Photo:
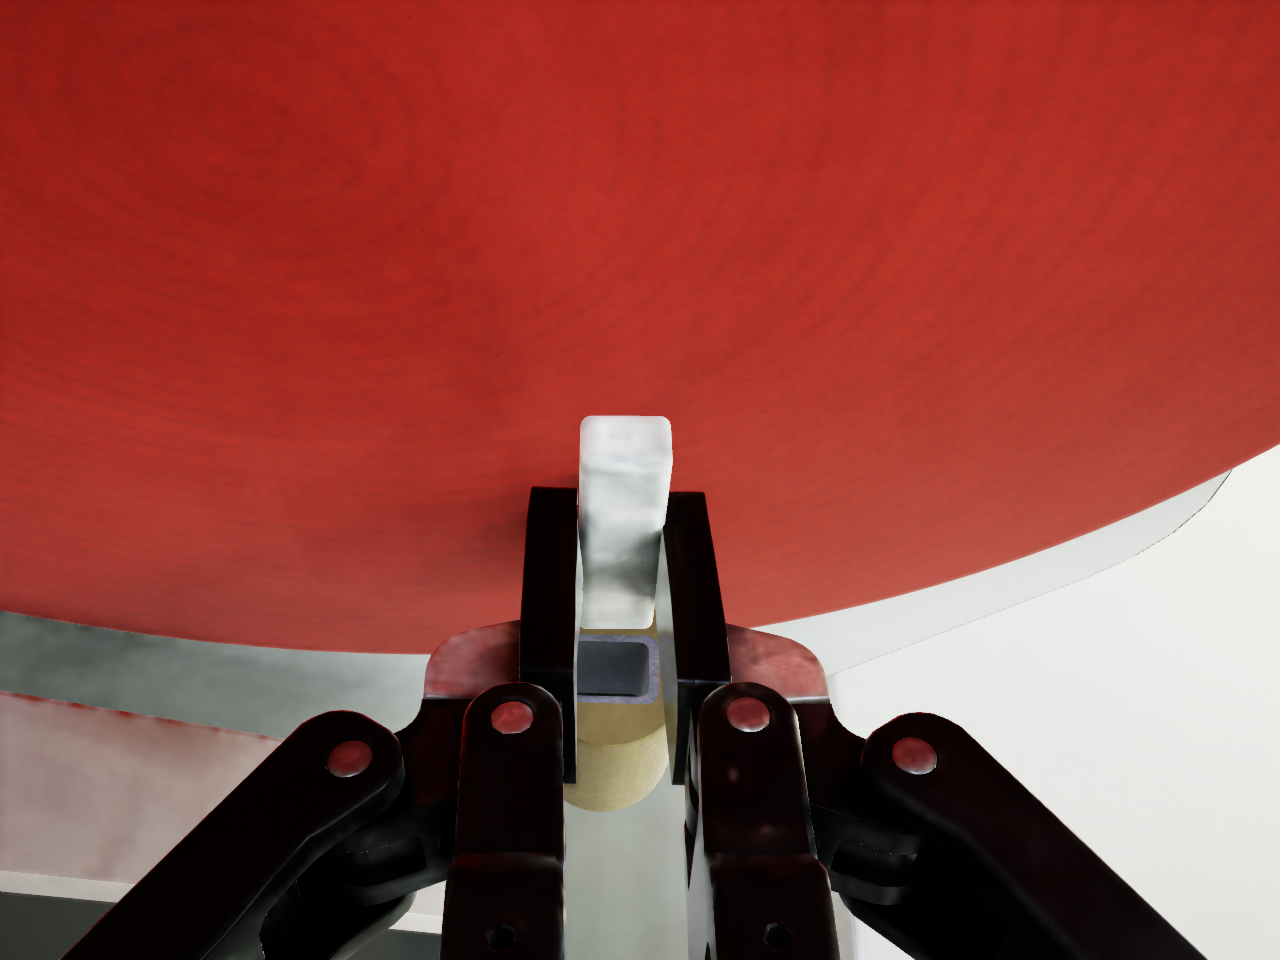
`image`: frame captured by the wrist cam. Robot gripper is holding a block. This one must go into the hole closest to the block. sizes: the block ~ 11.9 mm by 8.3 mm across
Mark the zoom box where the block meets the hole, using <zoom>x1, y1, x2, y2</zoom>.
<zoom>420, 420, 760, 760</zoom>
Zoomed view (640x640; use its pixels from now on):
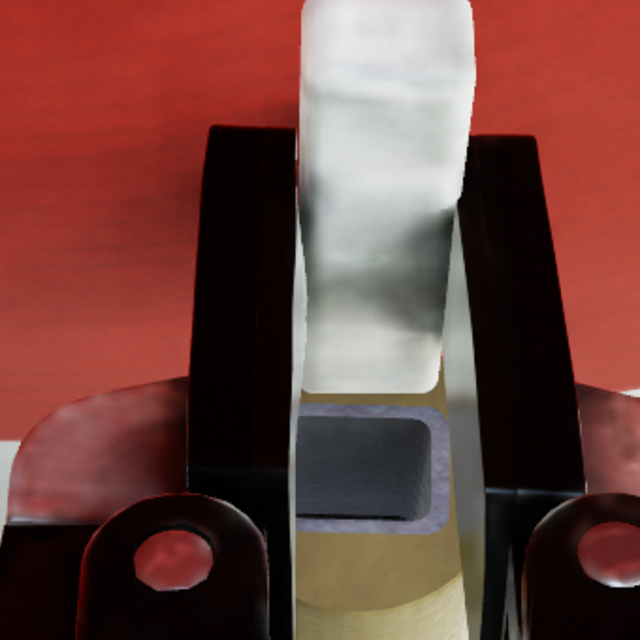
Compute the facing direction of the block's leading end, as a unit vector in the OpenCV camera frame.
[-0.05, 0.55, 0.83]
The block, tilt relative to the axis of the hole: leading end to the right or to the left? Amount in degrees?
right, 1°
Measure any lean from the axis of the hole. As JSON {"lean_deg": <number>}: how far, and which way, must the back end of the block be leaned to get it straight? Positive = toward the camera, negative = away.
{"lean_deg": 5}
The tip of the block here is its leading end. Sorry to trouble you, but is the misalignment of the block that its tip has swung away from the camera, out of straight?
No
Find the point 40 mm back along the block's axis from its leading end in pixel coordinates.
[384, 93]
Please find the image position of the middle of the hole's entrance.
[357, 467]
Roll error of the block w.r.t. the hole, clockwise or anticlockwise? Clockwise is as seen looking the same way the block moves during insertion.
anticlockwise
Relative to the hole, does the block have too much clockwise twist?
No.
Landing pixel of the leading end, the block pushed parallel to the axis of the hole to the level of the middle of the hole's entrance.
[358, 434]
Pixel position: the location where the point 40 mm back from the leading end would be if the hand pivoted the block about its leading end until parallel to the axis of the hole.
[389, 133]
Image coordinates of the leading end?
[366, 355]
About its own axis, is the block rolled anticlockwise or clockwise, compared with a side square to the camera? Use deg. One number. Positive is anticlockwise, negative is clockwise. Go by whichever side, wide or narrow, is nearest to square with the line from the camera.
+5
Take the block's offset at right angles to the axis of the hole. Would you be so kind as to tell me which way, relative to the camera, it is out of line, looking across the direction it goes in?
Away from the camera
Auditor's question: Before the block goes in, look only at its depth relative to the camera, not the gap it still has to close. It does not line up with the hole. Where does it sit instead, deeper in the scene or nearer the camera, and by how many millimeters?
Deeper in the scene, 3 mm
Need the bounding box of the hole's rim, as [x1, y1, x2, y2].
[282, 415, 431, 521]
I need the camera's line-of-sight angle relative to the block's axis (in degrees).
28°
